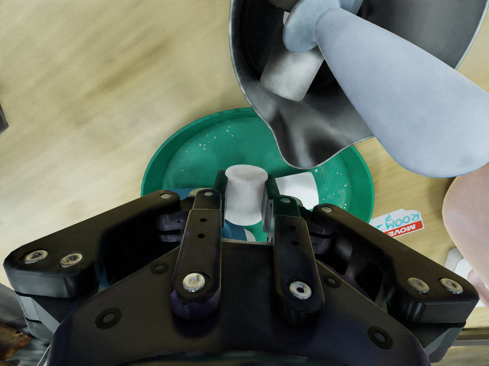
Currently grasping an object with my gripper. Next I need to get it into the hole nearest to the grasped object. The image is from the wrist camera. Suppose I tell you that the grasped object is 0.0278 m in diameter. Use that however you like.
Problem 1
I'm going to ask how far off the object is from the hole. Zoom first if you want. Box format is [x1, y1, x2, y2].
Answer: [140, 90, 340, 290]
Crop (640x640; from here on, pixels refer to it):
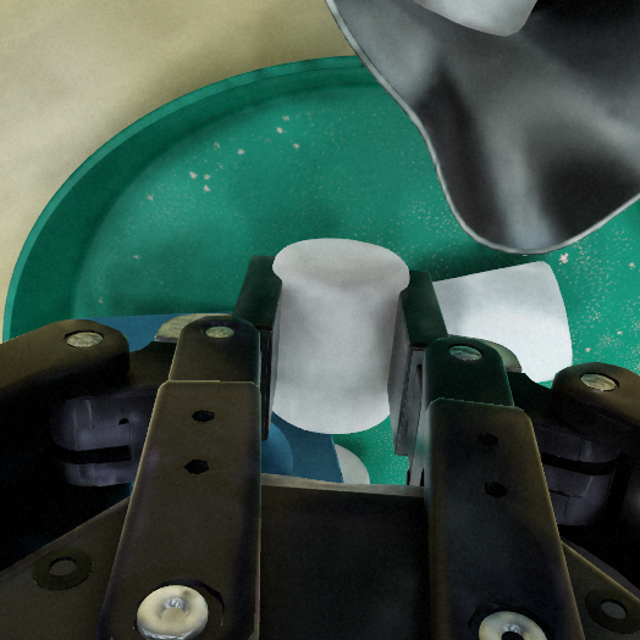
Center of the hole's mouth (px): [213, 460]
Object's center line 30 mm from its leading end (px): [341, 270]
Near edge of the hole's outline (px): [204, 526]
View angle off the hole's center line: 43°
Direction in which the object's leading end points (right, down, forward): [-0.08, 0.90, 0.42]
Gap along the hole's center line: 4.3 mm
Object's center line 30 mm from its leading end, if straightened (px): [341, 282]
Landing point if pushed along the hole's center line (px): [327, 414]
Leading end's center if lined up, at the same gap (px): [213, 445]
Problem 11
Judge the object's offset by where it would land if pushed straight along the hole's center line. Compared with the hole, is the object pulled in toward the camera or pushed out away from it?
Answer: Pushed out
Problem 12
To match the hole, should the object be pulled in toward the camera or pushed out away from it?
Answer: Pulled in
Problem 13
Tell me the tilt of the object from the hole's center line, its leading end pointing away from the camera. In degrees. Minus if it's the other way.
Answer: -9
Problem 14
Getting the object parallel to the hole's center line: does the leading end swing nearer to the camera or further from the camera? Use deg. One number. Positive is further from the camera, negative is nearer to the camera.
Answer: +9
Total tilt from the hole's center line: 9°
